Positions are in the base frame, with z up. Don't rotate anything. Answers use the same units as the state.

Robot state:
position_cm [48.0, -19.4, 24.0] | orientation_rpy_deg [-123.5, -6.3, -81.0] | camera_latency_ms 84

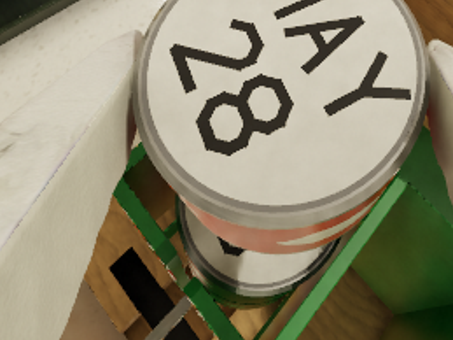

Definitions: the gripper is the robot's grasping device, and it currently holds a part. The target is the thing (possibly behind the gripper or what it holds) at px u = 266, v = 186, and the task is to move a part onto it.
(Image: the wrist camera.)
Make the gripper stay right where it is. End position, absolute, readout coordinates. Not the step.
[48.0, -19.4, 24.0]
